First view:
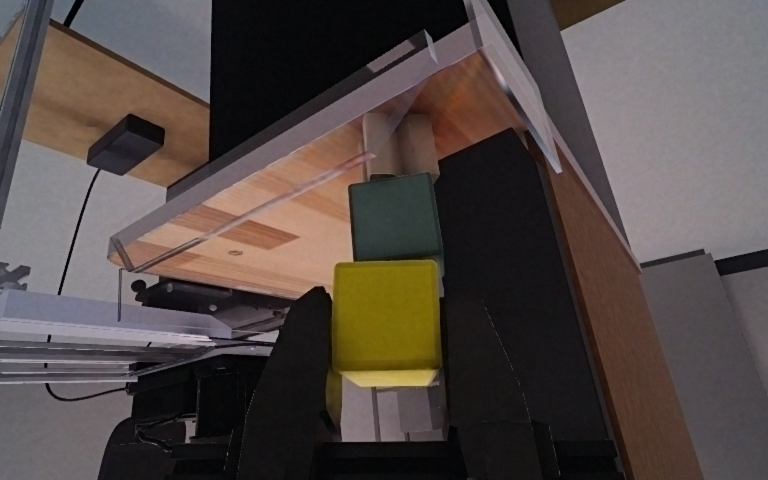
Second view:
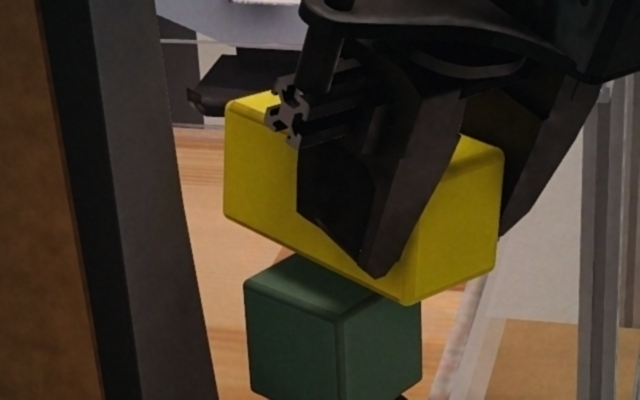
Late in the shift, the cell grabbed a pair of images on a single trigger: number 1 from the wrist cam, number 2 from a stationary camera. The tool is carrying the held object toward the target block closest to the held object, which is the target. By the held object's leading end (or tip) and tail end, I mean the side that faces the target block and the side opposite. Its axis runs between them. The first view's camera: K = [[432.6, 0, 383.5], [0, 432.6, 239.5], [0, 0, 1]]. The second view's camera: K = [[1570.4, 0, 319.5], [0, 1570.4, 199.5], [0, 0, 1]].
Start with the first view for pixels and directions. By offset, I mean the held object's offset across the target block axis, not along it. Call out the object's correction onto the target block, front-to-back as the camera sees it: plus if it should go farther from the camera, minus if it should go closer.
+2 mm
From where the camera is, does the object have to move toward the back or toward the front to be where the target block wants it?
back
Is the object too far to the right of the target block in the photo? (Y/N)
N
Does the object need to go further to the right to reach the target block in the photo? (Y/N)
Y
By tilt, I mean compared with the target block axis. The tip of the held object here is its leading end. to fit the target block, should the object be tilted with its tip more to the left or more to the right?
left
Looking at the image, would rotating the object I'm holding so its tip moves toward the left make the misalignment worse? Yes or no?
No
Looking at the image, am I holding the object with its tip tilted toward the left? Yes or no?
No
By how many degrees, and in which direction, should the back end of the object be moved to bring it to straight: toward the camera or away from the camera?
2°, away from the camera
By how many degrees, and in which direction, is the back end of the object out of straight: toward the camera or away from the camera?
2°, toward the camera
